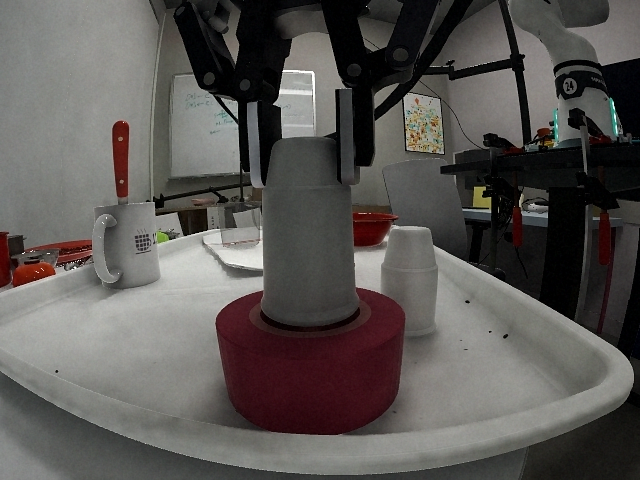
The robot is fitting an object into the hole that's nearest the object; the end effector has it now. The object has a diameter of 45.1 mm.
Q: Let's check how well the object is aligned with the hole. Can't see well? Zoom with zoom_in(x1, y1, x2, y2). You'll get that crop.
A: zoom_in(170, 80, 440, 350)
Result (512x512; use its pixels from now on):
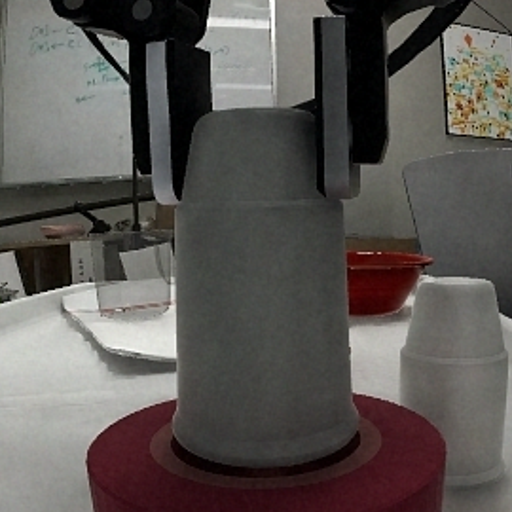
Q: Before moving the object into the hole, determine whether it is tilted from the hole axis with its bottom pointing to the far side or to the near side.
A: far side
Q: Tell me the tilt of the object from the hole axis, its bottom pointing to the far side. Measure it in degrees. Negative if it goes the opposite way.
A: 4
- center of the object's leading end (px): (265, 423)
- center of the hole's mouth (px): (265, 436)
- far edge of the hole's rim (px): (264, 407)
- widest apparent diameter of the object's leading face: 186 px
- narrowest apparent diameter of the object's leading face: 78 px
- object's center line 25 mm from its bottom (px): (262, 324)
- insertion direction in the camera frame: [0.03, 0.99, 0.14]
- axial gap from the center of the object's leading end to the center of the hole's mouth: 3 mm
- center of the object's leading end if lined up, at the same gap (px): (265, 424)
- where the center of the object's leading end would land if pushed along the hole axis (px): (266, 436)
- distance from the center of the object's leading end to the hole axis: 0 mm
